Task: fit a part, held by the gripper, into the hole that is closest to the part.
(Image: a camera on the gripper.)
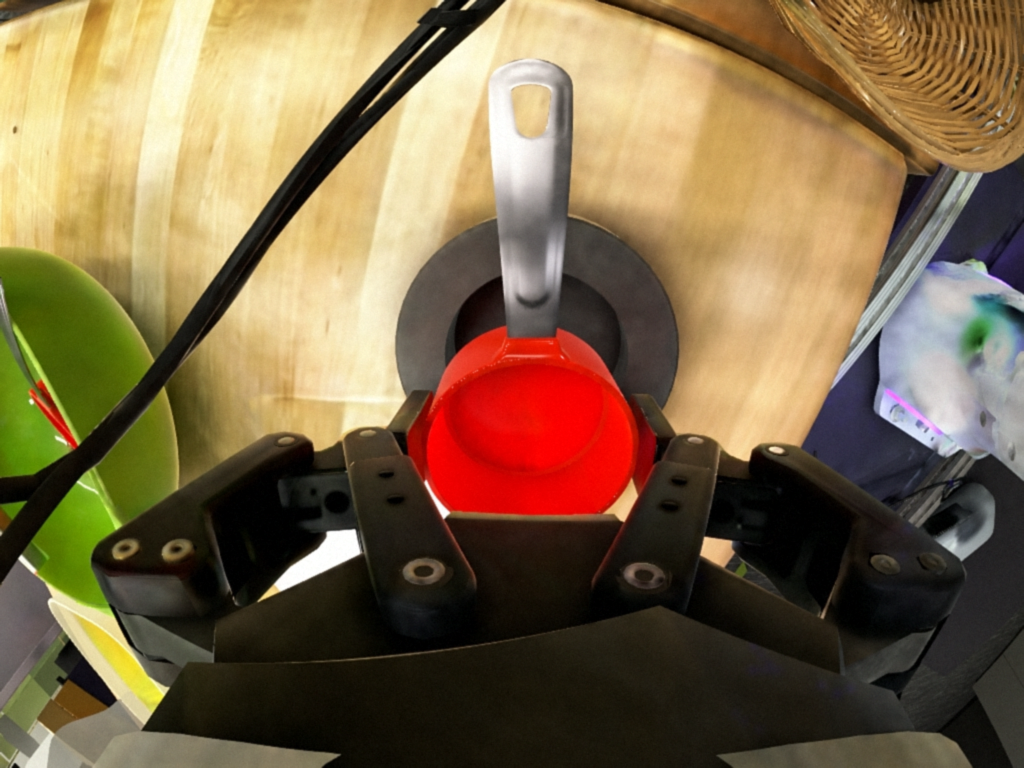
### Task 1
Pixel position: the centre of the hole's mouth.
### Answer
(536, 360)
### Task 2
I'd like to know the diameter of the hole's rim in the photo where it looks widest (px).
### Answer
183 px
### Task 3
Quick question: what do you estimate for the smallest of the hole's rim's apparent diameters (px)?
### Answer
171 px
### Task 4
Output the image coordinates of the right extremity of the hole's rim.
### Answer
(627, 368)
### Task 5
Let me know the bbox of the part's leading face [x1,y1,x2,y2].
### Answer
[438, 322, 613, 477]
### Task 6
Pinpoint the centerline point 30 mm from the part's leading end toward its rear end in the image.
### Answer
(530, 456)
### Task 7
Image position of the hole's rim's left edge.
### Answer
(444, 353)
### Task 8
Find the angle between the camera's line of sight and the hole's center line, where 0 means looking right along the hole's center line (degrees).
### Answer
21°
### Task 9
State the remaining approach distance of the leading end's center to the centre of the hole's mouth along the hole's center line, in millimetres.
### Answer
11.2 mm
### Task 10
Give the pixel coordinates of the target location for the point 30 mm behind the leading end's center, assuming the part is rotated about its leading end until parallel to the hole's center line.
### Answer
(521, 454)
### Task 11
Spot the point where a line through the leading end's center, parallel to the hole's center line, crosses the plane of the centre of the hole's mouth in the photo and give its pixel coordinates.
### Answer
(527, 392)
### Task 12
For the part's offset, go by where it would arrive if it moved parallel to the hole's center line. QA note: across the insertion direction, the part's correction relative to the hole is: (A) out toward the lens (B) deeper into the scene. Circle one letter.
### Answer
A
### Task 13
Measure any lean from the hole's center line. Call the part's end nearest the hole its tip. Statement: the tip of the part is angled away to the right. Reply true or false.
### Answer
false
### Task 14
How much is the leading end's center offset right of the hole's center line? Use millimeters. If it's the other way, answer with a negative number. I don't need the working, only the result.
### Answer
-2.1
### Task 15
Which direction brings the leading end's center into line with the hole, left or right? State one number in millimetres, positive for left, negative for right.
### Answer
-2.1
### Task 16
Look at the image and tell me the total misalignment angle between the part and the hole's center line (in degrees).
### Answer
5°
